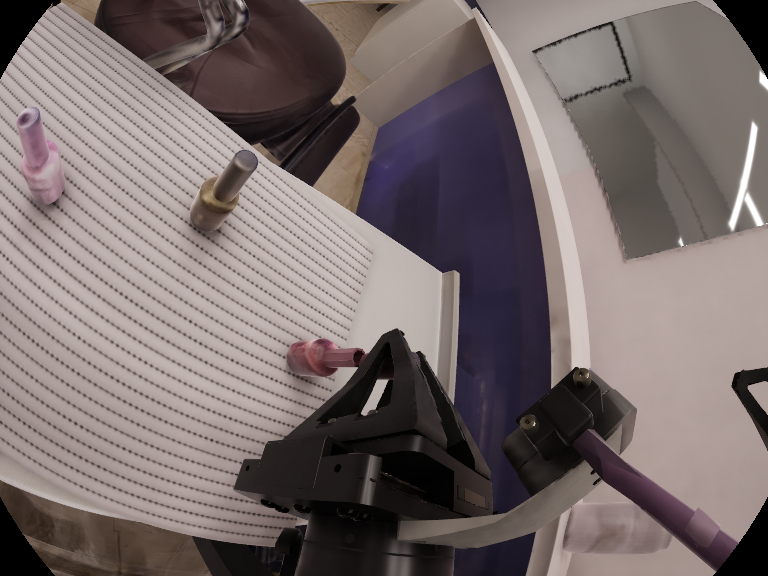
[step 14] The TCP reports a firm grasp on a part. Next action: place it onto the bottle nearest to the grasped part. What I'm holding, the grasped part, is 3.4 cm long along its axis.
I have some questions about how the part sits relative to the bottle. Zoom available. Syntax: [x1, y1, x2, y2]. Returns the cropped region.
[320, 300, 420, 400]
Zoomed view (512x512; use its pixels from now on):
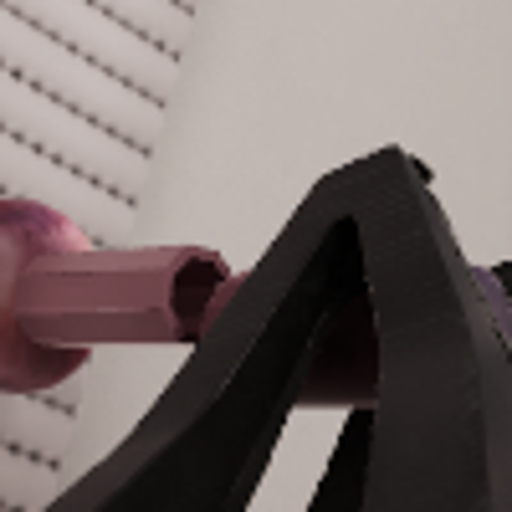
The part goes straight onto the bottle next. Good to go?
No. Move the part 5 mm up in the image and 3 mm towards the camera. Then push it straight on.
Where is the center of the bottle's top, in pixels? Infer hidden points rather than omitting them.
(199,295)
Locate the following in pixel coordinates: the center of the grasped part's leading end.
(246,339)
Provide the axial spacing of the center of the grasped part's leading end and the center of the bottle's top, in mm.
4 mm
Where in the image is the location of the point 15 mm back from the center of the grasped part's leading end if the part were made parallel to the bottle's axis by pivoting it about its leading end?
(341,338)
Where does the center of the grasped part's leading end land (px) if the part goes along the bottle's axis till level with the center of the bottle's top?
(221,339)
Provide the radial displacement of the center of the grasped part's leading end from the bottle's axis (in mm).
6 mm
